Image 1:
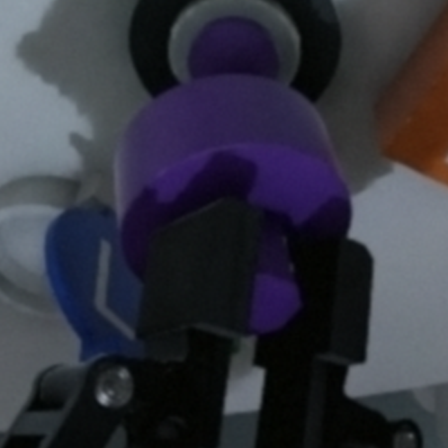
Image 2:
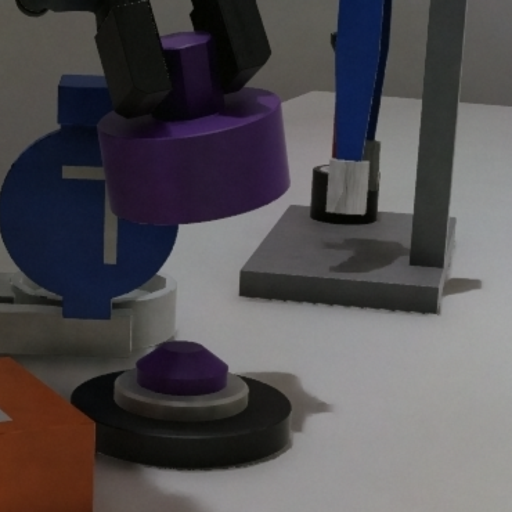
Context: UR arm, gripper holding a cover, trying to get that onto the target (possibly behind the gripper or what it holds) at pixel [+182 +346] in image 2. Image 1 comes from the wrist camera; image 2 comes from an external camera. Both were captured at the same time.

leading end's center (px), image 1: (222, 161)
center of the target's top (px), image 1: (232, 74)
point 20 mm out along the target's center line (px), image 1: (229, 128)
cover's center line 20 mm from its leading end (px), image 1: (239, 244)
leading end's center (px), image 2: (199, 194)
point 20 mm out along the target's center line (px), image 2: (186, 255)
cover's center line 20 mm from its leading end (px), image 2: (187, 101)
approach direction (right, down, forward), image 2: [-0.03, 0.96, 0.27]
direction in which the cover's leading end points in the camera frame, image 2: [0.15, 0.92, 0.36]
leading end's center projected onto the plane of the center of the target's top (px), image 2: (193, 347)
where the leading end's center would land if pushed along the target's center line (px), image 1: (229, 65)

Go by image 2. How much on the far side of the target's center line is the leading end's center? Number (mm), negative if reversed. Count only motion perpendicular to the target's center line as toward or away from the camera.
-0.7

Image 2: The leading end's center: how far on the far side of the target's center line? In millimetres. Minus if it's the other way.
-0.7

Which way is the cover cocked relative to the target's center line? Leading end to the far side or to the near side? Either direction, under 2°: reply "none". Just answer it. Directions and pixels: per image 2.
far side

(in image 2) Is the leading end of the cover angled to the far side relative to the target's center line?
yes

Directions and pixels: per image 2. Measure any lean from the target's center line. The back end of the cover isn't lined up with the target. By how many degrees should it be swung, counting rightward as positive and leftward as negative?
+10°

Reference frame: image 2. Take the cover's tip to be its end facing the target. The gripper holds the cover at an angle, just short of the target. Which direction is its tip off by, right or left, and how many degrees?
Right, 10 degrees
